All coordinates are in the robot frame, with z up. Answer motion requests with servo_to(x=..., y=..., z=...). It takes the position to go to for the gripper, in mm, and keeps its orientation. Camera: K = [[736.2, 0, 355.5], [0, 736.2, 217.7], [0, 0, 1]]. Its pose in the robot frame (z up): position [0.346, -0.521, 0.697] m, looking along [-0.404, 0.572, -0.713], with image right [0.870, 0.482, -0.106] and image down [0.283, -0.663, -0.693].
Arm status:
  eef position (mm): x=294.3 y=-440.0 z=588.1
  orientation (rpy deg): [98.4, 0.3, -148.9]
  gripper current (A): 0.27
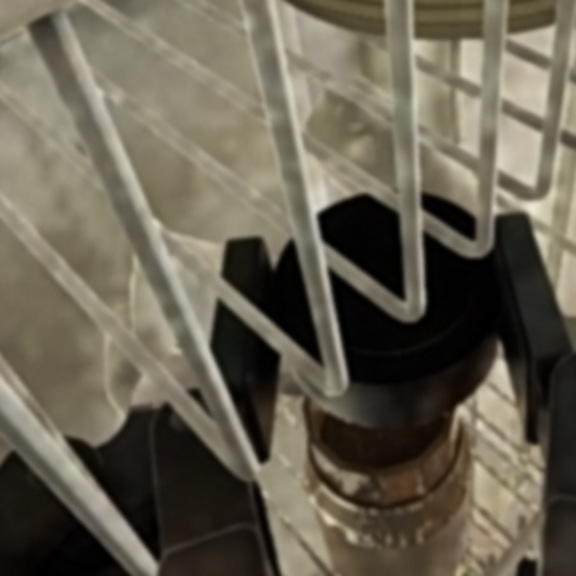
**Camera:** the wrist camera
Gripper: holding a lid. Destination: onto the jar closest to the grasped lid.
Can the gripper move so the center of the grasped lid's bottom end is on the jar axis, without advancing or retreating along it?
servo_to(x=286.6, y=-438.2, z=588.1)
